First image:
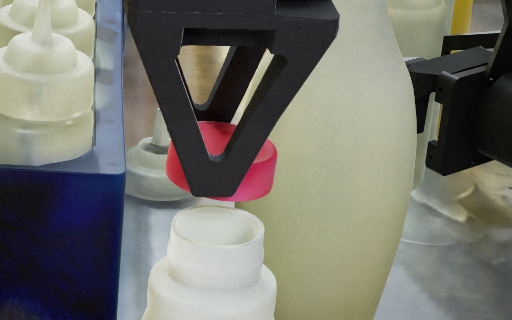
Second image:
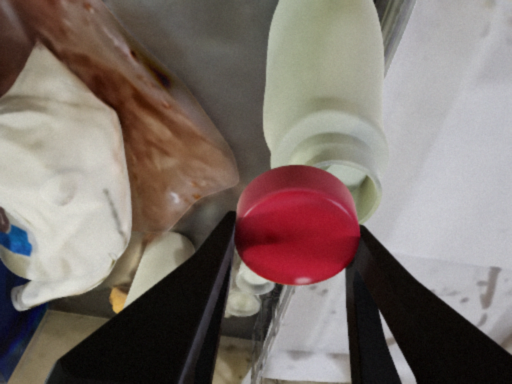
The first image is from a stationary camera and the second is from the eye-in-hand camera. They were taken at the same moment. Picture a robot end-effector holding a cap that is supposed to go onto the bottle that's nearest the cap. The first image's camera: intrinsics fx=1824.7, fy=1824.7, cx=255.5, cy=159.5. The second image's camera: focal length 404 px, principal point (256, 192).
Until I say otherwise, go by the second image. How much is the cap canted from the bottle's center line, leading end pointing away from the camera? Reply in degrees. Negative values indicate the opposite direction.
5
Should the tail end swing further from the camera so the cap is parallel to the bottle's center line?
Yes
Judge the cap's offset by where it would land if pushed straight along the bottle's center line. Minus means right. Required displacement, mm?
-13.3 mm
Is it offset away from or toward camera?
Toward
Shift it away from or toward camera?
Away
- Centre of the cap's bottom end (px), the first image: (218, 177)
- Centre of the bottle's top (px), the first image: (218, 225)
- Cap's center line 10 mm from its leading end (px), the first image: (223, 151)
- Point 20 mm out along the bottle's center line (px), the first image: (222, 173)
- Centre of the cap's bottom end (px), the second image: (295, 215)
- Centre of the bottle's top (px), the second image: (334, 199)
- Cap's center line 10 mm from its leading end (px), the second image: (296, 235)
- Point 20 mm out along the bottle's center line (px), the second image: (339, 240)
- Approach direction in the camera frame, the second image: [0.06, -0.62, 0.78]
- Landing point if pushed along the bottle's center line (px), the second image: (294, 192)
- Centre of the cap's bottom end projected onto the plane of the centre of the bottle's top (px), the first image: (215, 207)
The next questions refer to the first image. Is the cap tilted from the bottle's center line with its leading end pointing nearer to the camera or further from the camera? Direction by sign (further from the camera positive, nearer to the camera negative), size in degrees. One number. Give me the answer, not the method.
-1
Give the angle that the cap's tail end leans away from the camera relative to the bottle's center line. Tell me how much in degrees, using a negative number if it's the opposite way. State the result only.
1
